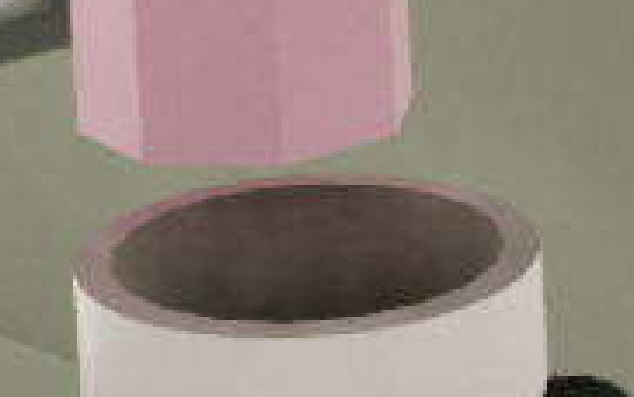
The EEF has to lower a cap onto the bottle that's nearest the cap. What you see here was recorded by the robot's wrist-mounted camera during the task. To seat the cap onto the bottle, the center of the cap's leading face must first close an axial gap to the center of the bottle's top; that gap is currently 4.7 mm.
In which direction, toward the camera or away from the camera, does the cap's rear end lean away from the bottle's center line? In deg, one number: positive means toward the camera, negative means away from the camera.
1
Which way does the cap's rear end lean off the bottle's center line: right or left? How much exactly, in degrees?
0 degrees
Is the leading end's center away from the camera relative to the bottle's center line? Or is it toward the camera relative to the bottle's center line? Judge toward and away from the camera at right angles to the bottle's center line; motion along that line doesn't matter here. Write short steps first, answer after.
Leading end at (306, 245), bottle at (249, 114)
Gap along the axis ≈ 4.7 mm
Pushed straight on, it lands at (300, 155)
Its miss has a component of 44.4 px toward the camera
Scale that way ≈ 5.79 px/mm
Offset = 44.4 / 5.79 = 7.7 mm
So: Toward
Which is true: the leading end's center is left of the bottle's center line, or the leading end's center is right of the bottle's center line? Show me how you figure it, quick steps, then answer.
Leading end at (306, 245), bottle at (249, 114)
Gap along the axis ≈ 4.7 mm
Pushed straight on, it lands at (300, 155)
Its miss has a component of 49.3 px right
Scale that way ≈ 18.97 px/mm
Offset = 49.3 / 18.97 = 2.6 mm
So: Right
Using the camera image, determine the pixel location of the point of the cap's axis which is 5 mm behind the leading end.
(311, 342)
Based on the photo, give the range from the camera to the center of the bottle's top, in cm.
10.3 cm
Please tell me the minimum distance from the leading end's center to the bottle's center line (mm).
8.1 mm
